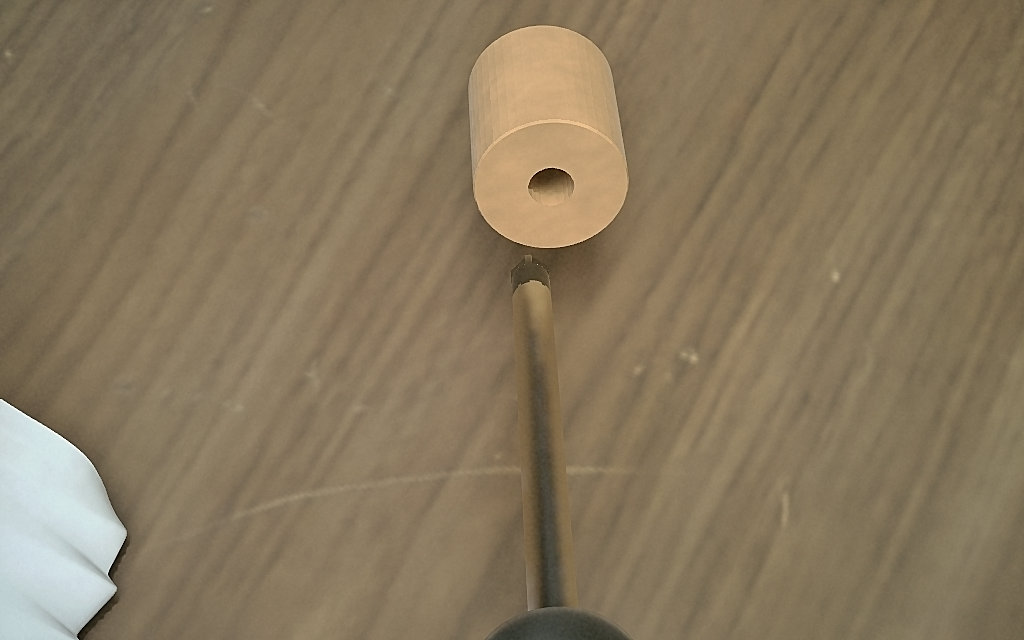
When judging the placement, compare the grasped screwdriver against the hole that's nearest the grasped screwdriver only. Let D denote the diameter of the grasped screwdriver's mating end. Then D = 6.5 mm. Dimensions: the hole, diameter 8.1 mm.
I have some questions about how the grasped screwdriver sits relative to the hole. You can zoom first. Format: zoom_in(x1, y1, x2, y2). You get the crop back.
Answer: zoom_in(370, 110, 680, 420)
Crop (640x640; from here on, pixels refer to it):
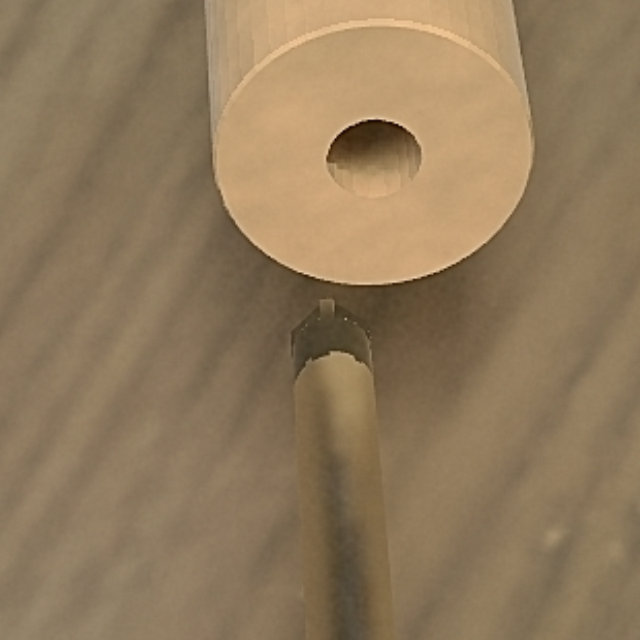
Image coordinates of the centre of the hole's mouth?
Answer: (374, 158)
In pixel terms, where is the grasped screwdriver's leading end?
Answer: (328, 311)
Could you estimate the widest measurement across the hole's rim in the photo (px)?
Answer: 95
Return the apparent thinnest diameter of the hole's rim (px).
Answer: 77
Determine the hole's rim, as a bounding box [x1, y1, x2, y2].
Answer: [326, 119, 421, 197]
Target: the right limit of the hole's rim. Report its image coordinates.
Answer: (421, 154)
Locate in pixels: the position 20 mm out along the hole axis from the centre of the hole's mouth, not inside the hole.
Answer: (389, 299)
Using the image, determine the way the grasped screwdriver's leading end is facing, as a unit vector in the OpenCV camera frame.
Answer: [-0.02, -0.50, 0.87]
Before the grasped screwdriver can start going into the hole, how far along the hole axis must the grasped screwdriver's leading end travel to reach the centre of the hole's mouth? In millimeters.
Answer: 10.0 mm
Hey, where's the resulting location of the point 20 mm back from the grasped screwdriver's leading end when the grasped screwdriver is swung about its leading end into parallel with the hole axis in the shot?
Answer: (341, 460)
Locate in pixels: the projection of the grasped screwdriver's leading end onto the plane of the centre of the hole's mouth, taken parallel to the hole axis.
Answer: (322, 241)
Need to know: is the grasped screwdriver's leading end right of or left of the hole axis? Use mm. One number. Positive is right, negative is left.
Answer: -5.1
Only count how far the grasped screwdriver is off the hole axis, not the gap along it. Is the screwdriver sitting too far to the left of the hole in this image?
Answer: Yes
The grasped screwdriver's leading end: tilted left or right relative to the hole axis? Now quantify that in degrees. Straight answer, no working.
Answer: 0°
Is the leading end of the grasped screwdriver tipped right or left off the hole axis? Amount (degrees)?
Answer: 0°
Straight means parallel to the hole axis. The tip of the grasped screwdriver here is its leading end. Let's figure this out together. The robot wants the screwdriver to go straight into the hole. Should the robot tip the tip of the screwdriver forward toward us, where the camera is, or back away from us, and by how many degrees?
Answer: Forward toward us, 9 degrees.
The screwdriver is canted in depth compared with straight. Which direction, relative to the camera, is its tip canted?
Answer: Away from the camera
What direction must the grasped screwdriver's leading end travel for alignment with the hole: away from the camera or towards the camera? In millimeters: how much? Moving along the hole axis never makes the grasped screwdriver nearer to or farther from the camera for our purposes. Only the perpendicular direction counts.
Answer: 8.3 mm towards
